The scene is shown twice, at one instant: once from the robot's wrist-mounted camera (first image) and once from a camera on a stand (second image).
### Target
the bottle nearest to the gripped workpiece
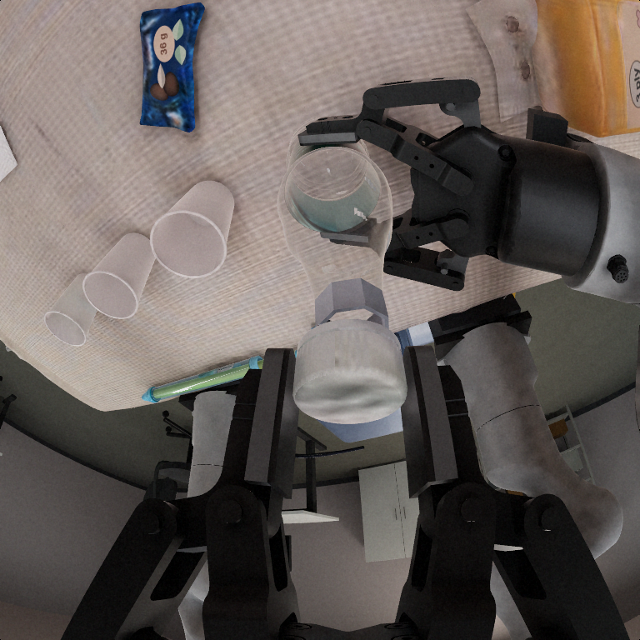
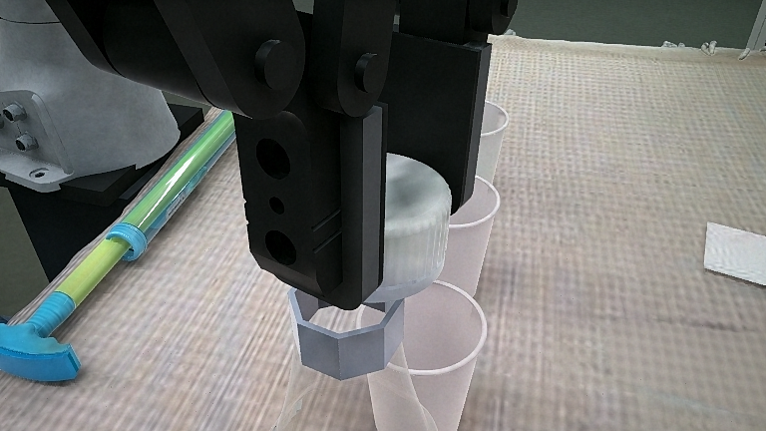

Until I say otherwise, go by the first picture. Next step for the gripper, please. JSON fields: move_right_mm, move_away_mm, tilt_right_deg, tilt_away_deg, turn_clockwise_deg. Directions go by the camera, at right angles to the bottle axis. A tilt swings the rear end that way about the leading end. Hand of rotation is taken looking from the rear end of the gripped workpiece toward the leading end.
{"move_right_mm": 2.3, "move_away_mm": 5.3, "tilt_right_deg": 4, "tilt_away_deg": 0, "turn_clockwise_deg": 0}
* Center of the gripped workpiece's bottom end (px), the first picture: (349, 353)
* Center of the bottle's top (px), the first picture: (353, 332)
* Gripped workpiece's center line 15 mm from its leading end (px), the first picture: (350, 397)
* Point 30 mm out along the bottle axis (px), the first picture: (363, 413)
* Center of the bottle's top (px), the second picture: (345, 294)
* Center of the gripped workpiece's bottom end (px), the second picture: (370, 254)
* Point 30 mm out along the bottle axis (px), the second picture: (339, 183)
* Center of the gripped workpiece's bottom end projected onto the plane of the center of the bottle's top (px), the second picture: (371, 296)
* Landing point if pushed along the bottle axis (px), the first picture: (345, 323)
